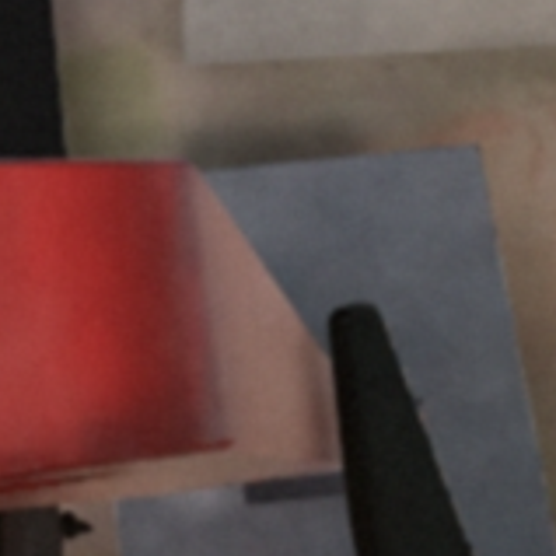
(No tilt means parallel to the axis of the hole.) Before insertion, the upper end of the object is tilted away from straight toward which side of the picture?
Left
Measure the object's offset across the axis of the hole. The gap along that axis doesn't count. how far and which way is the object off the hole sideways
8.4 mm left
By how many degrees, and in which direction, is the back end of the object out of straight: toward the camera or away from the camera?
17°, toward the camera
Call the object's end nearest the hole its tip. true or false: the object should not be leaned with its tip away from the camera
true
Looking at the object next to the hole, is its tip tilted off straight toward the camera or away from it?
Its tip is tilted off away from the camera.
